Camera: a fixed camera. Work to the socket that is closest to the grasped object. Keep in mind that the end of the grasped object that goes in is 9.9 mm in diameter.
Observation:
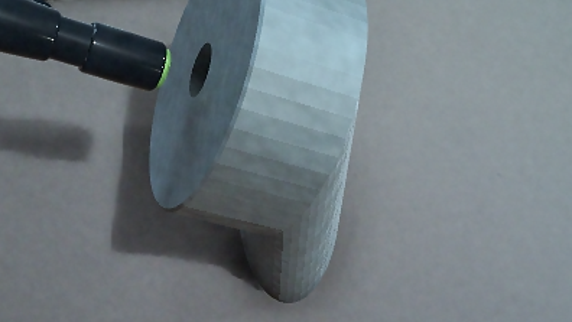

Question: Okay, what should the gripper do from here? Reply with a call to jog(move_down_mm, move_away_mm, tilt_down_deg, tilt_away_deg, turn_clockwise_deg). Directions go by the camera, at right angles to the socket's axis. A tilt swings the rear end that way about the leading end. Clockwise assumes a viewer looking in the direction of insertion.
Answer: jog(-1.9, 1.3, 0, 0, 0)
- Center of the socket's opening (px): [200, 70]
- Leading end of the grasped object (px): [166, 70]
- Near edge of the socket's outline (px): [208, 72]
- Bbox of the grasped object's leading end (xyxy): [158, 49, 174, 90]
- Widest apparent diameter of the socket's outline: 57 px
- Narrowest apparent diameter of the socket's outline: 16 px
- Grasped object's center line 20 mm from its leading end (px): [64, 40]
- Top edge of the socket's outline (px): [208, 42]
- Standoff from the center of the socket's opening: 0.0069 m
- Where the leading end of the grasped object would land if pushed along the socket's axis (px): [199, 80]
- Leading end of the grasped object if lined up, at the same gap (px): [167, 60]
